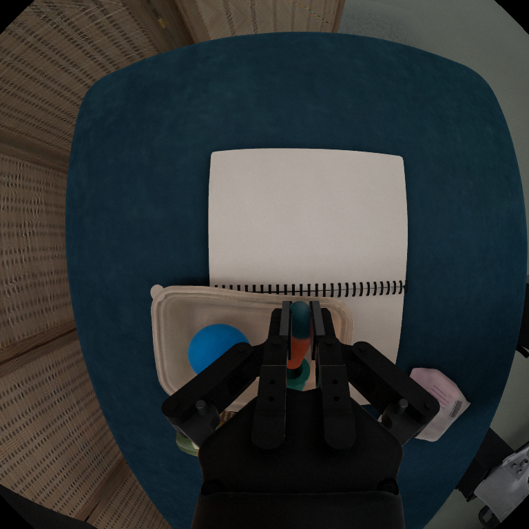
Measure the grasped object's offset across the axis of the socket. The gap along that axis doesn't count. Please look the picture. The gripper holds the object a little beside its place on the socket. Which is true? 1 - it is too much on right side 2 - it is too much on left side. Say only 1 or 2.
2
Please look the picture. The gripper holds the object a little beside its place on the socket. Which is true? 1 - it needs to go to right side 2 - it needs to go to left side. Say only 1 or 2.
1
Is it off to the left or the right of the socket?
left
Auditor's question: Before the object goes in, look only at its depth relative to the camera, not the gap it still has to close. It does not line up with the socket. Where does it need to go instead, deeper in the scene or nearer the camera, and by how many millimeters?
Nearer the camera, 2 mm
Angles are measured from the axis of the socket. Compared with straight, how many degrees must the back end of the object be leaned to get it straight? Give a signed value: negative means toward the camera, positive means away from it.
-3.9°
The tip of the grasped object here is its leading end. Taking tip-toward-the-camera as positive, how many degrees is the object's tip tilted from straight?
3.9 degrees
